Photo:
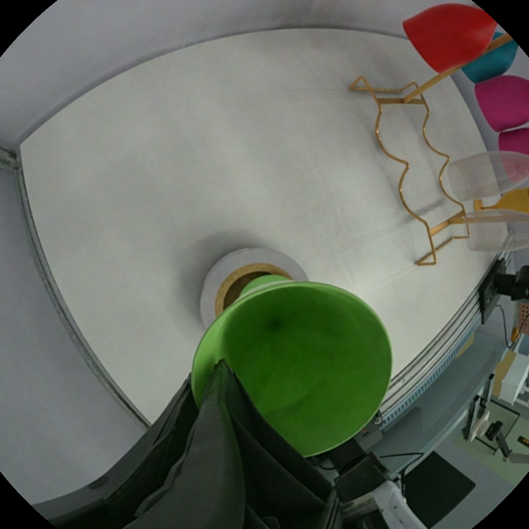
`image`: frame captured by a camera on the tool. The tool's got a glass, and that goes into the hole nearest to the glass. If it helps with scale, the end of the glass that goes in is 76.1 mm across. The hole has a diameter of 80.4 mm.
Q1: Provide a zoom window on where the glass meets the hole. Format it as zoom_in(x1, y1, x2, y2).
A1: zoom_in(150, 180, 430, 460)
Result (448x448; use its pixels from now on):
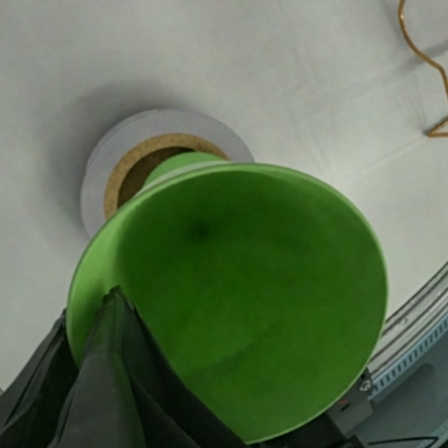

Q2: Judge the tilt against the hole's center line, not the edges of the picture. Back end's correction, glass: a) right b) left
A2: a

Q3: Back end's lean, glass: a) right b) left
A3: b

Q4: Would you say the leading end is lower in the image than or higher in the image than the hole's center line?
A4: lower

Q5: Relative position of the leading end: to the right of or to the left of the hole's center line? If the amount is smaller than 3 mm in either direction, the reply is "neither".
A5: right

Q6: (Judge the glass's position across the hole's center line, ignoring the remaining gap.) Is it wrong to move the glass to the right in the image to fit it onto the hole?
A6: Yes

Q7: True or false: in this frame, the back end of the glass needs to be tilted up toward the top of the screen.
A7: False

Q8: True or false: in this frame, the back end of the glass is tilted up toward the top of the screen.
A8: True

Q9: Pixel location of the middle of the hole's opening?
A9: (175, 204)

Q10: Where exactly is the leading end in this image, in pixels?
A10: (195, 208)

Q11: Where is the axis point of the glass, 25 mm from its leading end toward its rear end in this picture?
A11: (197, 216)

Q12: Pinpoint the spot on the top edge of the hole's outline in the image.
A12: (175, 146)

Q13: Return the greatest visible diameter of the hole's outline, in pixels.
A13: 116 px

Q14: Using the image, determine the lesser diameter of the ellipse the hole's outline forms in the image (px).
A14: 109 px

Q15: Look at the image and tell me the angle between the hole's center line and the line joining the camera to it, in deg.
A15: 18.7°

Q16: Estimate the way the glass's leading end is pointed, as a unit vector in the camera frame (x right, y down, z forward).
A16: [-0.04, 0.01, 1.00]

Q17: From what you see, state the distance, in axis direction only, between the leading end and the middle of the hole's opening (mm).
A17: 9.1 mm

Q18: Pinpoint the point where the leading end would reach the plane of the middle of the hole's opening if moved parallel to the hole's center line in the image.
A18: (191, 205)

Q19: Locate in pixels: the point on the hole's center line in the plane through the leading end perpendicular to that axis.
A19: (178, 207)
